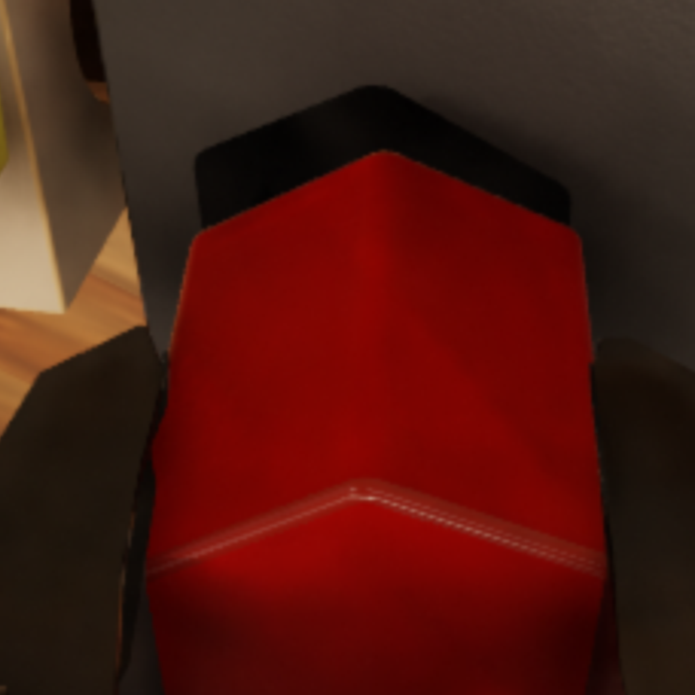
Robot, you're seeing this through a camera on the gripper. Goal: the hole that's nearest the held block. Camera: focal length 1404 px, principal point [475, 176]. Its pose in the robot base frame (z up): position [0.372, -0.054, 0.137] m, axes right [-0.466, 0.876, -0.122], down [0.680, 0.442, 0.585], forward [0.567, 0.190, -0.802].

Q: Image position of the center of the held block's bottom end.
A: [389, 308]

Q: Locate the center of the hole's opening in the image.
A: [382, 256]

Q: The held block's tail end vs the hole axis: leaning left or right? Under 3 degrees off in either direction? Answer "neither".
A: right

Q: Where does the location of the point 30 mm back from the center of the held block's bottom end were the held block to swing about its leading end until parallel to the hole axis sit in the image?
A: [329, 542]

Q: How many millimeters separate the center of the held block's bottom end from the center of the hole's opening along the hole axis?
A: 9.0 mm

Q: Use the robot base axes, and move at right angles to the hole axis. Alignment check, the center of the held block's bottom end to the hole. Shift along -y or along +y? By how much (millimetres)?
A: -y, 1.8 mm

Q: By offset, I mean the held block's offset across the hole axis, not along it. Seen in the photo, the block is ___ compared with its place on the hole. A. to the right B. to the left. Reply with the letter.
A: A

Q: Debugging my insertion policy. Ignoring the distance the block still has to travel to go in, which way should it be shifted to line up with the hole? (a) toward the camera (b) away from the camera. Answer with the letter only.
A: b

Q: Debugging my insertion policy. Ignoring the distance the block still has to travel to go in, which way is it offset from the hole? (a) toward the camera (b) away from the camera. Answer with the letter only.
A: a

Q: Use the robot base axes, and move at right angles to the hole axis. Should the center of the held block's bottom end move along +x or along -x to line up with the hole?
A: +x

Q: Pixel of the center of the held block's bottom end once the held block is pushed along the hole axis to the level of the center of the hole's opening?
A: [404, 253]

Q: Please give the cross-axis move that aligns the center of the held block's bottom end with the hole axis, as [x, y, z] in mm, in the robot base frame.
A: [1.7, -1.8, 0.0]

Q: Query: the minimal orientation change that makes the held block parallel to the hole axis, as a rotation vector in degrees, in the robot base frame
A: [10, 1, 0]
